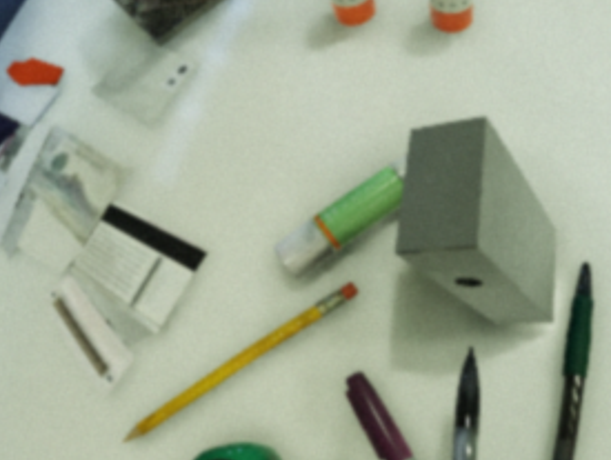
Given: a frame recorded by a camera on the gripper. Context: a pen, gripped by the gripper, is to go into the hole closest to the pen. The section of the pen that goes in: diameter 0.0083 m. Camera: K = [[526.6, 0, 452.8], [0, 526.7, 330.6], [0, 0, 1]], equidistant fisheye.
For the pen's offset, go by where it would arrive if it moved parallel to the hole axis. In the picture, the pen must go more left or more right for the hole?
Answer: More left

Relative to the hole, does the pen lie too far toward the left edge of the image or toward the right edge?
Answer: It lies too far toward the right edge.

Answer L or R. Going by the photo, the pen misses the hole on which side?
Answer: R

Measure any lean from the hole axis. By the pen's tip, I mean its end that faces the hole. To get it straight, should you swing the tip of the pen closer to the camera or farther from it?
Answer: closer

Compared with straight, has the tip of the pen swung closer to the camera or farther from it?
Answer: farther

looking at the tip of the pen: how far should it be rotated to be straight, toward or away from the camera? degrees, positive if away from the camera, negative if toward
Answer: -8°
